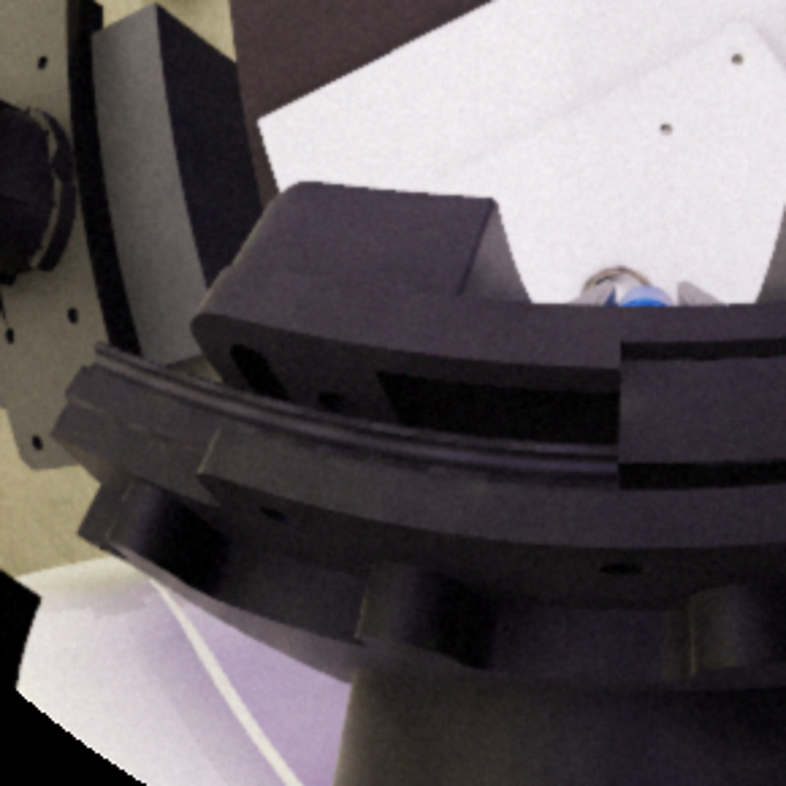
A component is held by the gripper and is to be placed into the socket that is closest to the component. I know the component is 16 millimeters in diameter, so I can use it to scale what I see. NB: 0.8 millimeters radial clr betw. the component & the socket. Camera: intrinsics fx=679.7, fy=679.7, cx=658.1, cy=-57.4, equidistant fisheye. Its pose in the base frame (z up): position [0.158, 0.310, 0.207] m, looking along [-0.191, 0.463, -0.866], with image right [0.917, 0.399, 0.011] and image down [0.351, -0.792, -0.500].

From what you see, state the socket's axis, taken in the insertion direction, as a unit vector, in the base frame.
[0.00, 0.00, -1.00]
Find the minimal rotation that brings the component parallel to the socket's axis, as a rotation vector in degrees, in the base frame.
[-4, -2, 0]
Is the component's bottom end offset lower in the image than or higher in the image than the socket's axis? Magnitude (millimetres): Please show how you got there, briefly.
Leading end at (646, 313), socket at (617, 305)
Gap along the axis ≈ 1.0 mm
Pushed straight in, it lands at (646, 313)
Its miss has a component of 8.3 px toward the bottom of the picture
Scale that way ≈ 3.56 px/mm
Offset = 8.3 / 3.56 = 2.3 mm
=> Lower, 2.3 mm
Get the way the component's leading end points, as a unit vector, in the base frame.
[-0.03, 0.07, -1.00]
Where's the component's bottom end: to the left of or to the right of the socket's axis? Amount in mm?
Right, 7.6 mm
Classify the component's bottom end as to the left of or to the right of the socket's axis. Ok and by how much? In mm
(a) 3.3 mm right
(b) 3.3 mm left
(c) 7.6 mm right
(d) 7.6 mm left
c
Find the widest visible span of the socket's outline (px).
66 px
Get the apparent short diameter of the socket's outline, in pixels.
63 px
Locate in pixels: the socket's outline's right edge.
(651, 305)
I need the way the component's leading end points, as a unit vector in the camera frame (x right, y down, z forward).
[-0.01, 0.43, 0.90]
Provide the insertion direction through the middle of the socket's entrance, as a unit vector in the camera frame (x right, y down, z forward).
[-0.01, 0.50, 0.87]
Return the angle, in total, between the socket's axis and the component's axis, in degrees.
5 degrees
